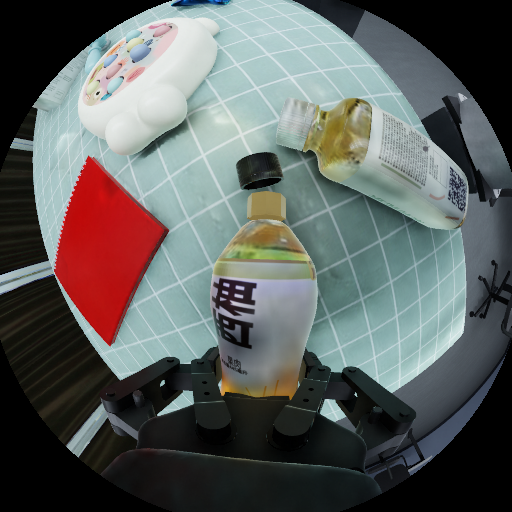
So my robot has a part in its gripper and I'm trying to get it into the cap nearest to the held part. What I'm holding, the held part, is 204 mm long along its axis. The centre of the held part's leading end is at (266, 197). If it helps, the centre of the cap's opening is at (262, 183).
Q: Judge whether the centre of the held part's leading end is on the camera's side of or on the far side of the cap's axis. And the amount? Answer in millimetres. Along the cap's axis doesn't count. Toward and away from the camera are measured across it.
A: Can't tell exactly from this view: somewhere between 12.0 mm to the camera's side and 2.0 mm to the far side. A closer look or another angle would help.
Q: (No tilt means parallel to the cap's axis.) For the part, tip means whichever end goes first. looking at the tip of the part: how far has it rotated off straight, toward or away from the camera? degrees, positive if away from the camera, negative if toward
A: +12°
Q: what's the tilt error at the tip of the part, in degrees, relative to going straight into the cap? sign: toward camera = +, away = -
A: -12°
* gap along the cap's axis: 10.7 mm
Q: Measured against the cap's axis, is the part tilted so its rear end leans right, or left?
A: left
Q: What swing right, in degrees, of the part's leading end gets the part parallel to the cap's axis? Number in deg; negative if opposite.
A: -14
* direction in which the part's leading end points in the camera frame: [0.03, -1.00, 0.03]
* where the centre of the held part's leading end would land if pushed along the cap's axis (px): (263, 182)
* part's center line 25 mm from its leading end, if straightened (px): (275, 233)
